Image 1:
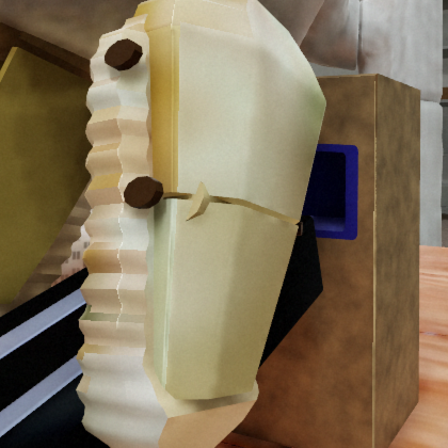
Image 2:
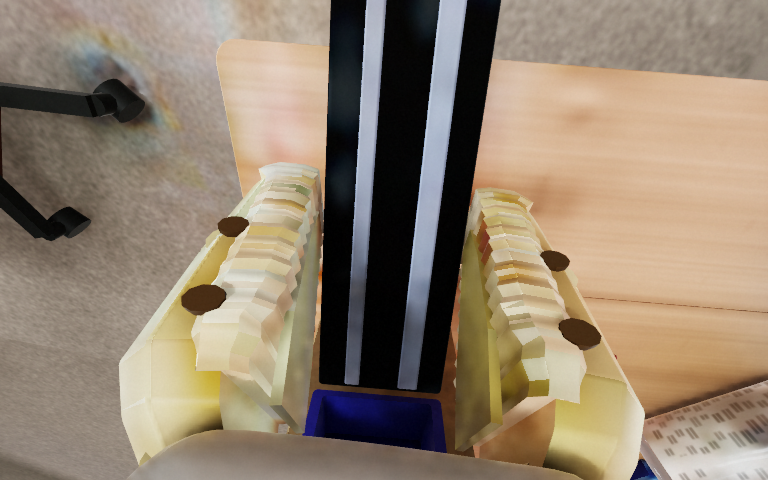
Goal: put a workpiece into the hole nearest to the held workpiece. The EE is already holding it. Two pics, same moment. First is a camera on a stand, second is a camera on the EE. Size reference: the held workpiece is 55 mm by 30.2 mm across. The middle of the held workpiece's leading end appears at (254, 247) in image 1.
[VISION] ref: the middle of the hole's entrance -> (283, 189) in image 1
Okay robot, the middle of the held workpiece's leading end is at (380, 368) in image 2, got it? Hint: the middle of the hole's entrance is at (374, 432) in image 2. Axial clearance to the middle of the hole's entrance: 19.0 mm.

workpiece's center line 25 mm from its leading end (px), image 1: (210, 282)
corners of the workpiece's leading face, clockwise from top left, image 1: (187, 206), (314, 214), (325, 290), (201, 275)
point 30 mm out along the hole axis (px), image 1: (236, 194)
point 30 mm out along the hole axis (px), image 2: (379, 395)
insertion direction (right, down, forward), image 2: [-0.08, 0.84, 0.53]
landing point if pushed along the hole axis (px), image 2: (377, 390)
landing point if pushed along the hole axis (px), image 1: (282, 239)
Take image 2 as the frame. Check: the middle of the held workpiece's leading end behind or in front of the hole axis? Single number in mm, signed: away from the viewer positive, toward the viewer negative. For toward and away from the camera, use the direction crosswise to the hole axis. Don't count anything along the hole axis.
20
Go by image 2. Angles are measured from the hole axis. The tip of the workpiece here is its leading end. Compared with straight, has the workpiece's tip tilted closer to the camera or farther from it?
Closer to the camera.
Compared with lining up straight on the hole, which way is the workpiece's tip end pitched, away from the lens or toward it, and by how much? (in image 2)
Toward the lens, 17°
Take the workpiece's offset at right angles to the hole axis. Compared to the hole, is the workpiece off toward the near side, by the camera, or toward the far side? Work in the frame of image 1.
Toward the far side, 5 mm.
